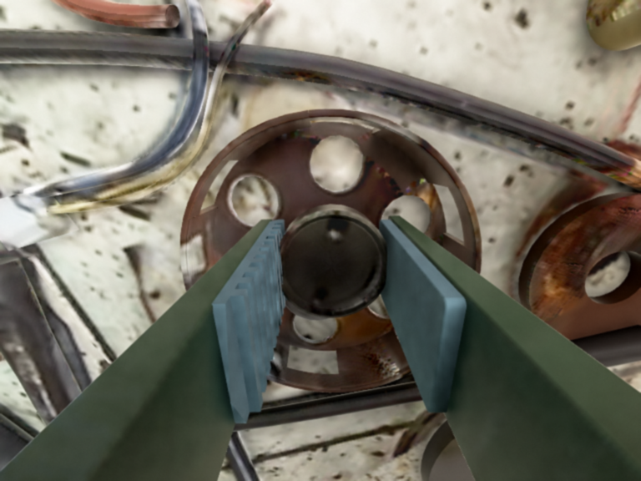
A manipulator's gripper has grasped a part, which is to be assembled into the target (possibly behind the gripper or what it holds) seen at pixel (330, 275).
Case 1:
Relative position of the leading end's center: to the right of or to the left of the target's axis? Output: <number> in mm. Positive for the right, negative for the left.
0.5

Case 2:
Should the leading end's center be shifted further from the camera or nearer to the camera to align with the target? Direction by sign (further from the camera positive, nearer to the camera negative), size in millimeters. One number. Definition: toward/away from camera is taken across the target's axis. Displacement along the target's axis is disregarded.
7.5

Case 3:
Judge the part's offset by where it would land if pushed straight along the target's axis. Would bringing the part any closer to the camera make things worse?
Yes
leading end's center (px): x=330, y=254
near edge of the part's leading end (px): x=327, y=203
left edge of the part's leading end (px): x=280, y=258
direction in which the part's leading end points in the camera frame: [0.01, -0.30, 0.95]
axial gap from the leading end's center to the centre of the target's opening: 0.8 mm
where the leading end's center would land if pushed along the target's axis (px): x=330, y=253
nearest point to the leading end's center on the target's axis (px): x=330, y=276
